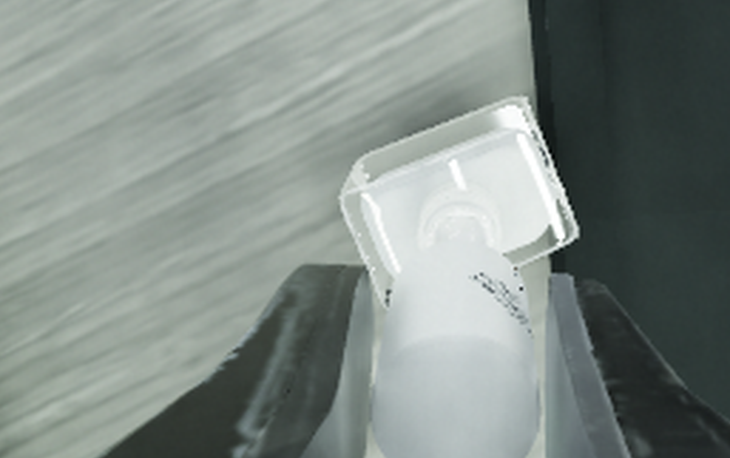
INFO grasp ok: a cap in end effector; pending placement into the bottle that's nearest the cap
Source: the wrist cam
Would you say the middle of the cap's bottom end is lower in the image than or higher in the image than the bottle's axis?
higher

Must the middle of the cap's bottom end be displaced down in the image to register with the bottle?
yes

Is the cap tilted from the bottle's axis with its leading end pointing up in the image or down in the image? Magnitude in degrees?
up, 1 deg

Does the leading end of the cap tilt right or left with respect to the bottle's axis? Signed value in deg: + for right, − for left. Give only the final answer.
1

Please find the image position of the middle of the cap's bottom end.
[460, 239]

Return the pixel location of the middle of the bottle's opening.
[460, 240]

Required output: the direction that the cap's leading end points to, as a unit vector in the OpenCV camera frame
[-0.03, -0.15, 0.99]

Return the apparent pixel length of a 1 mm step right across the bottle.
7.2

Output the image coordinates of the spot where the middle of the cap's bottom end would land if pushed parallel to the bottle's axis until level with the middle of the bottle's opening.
[460, 226]

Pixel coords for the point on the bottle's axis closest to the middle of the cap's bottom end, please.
[460, 254]
